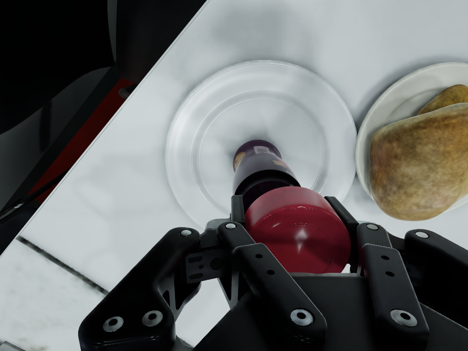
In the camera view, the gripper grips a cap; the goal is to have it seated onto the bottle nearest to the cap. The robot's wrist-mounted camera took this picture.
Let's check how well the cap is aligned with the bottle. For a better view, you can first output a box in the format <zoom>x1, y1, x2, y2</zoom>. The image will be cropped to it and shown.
<zoom>200, 100, 360, 260</zoom>
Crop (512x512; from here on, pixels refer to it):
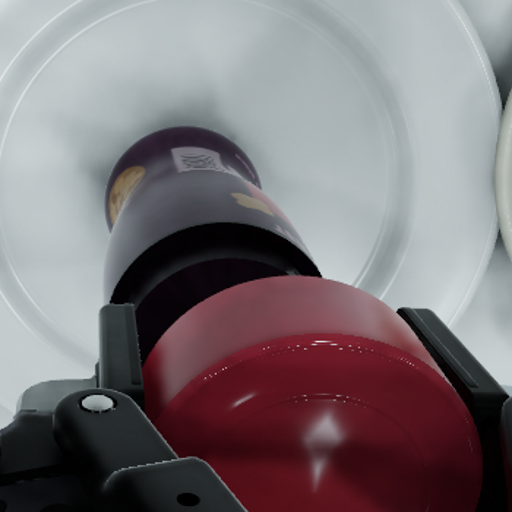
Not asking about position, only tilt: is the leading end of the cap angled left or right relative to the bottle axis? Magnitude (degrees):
1 degree right
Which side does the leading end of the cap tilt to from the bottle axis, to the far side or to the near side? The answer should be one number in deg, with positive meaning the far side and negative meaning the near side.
-1
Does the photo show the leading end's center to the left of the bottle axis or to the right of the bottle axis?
Right
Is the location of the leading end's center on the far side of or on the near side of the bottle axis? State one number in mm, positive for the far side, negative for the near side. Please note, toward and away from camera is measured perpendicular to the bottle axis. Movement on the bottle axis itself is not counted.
-4.6
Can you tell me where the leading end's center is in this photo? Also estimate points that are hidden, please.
[282, 412]
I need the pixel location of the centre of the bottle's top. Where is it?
[226, 355]
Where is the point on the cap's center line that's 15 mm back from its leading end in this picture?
[300, 466]
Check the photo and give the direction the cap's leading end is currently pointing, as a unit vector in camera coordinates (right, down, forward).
[0.00, -0.36, 0.93]
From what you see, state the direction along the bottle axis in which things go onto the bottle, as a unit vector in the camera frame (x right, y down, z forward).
[-0.01, -0.34, 0.94]
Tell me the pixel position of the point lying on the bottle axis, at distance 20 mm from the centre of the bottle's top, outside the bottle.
[240, 404]
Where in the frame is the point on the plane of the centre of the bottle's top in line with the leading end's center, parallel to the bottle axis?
[250, 325]
